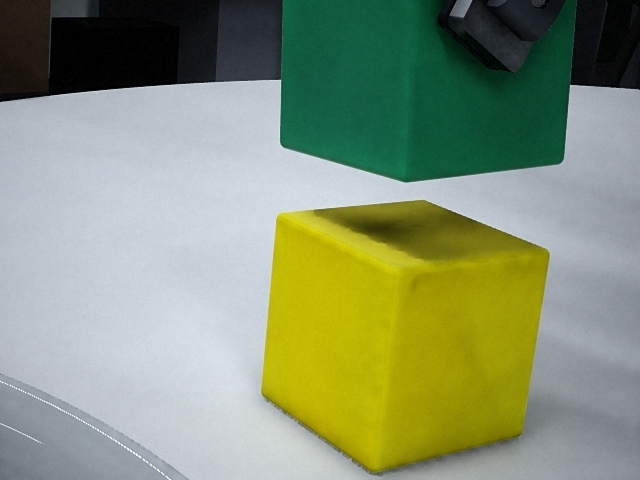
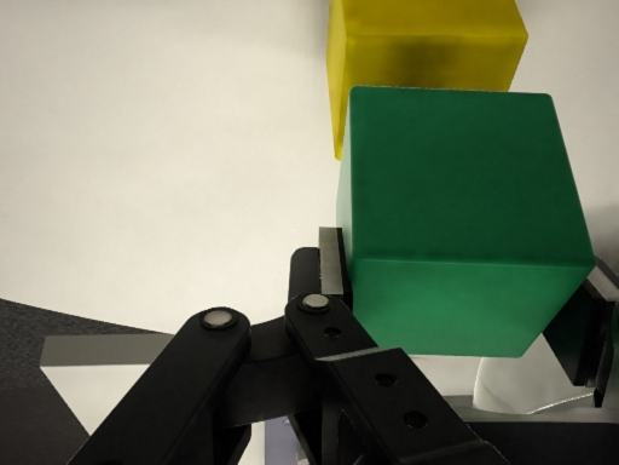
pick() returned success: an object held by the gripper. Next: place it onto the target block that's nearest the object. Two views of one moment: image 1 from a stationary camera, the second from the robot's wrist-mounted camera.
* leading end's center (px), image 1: [419, 156]
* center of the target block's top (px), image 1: [411, 229]
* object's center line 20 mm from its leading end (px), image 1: [423, 74]
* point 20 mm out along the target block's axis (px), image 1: [421, 150]
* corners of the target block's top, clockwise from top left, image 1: [273, 211], [424, 197], [554, 249], [396, 270]
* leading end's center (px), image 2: [431, 153]
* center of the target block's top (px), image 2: [423, 106]
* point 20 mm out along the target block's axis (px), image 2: [434, 157]
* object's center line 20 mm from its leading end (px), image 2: [438, 212]
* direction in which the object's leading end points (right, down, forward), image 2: [0.02, -0.83, 0.55]
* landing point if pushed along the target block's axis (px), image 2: [421, 106]
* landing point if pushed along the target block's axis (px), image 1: [410, 229]
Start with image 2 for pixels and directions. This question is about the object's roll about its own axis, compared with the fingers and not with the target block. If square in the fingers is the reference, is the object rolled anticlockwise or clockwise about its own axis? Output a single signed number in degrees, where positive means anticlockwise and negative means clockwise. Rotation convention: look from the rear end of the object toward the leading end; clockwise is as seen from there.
-1
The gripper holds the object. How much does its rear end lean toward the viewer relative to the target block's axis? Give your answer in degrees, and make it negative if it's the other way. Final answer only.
0
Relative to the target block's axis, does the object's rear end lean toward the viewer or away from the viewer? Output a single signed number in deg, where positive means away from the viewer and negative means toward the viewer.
0
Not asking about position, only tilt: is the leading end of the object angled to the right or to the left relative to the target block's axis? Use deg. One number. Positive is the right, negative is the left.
+4
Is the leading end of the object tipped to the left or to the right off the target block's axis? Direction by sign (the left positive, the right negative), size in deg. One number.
-4
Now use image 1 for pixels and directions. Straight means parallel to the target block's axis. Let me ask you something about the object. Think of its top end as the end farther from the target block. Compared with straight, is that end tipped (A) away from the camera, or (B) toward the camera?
A
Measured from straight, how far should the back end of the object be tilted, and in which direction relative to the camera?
2°, toward the camera
